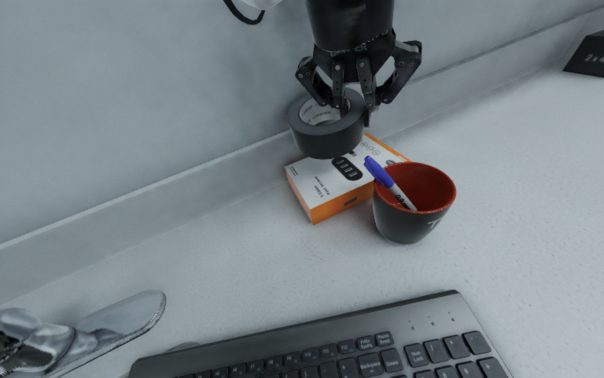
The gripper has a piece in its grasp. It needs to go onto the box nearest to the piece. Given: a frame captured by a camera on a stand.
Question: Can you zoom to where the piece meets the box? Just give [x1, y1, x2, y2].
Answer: [190, 30, 440, 280]
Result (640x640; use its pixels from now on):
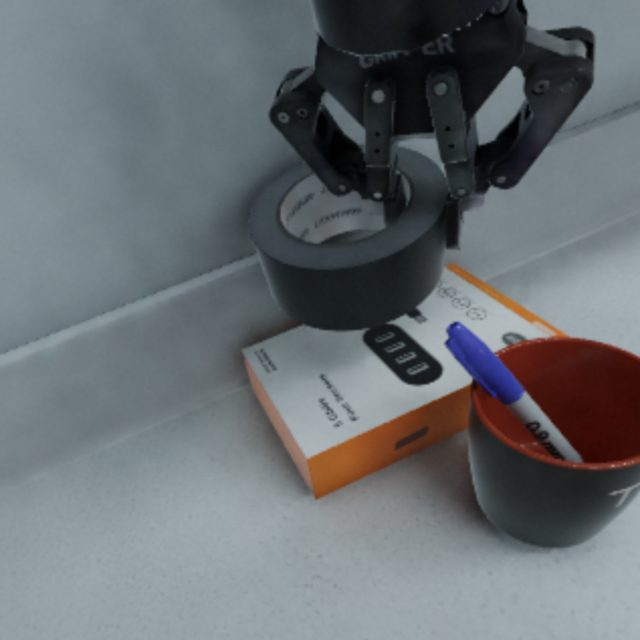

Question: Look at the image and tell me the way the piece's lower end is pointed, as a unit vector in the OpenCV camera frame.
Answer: [0.23, 0.54, 0.81]

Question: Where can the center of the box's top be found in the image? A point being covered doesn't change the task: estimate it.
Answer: (392, 344)

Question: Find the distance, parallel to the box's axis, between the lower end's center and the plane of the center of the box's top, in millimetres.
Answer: 53.7 mm

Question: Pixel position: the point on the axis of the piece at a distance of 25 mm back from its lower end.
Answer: (349, 235)

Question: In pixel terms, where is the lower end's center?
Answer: (353, 266)

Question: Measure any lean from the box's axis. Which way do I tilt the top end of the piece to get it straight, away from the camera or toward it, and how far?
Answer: Away from the camera, 11 degrees

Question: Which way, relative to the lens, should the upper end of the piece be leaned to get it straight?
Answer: Away from the lens

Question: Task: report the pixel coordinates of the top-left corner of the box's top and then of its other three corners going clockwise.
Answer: (240, 349), (454, 262), (573, 337), (305, 459)

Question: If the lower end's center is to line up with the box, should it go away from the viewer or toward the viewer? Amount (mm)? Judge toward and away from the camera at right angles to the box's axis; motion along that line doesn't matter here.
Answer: Can't tell exactly from this view: somewhere between 23.0 mm toward and 13.0 mm toward. A closer look or another angle would help.
